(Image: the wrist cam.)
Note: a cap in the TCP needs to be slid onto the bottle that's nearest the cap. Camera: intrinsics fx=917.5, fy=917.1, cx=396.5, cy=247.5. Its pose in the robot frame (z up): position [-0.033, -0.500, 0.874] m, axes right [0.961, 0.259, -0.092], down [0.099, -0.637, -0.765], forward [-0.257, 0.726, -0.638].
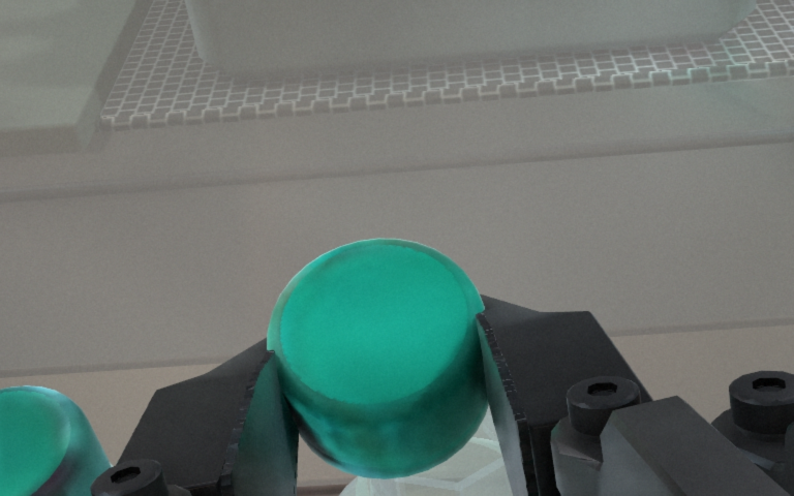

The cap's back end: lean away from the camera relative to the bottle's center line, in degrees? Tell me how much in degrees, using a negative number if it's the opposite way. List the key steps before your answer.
If it were straight, the cap would be seen about 42° from end-on
It's seen about 30° from end-on
Its back end leans 42 - 30 = 12° towards the camera, so its leading end points away from the camera
=> -12

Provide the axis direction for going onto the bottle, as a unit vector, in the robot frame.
[0.00, 0.00, -1.00]

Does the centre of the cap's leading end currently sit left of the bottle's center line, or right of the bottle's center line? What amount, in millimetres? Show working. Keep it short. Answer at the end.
Leading end at (390, 383), bottle at (443, 423)
Gap along the axis ≈ 10.0 mm
Pushed straight on, it lands at (396, 426)
Its miss has a component of 47.2 px left
Scale that way ≈ 6.35 px/mm
Offset = 47.2 / 6.35 = 7.4 mm
=> Left, 7.4 mm

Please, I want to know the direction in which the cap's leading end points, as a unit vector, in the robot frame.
[-0.02, 0.22, -0.98]

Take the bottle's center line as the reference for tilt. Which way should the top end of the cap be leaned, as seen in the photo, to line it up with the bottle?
Right

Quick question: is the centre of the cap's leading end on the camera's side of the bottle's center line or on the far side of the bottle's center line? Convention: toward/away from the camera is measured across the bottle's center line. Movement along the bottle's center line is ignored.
Far side
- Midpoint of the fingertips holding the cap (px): (382, 328)
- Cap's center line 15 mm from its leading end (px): (375, 330)
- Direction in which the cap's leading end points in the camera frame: [0.12, 0.61, 0.78]
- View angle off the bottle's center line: 39°
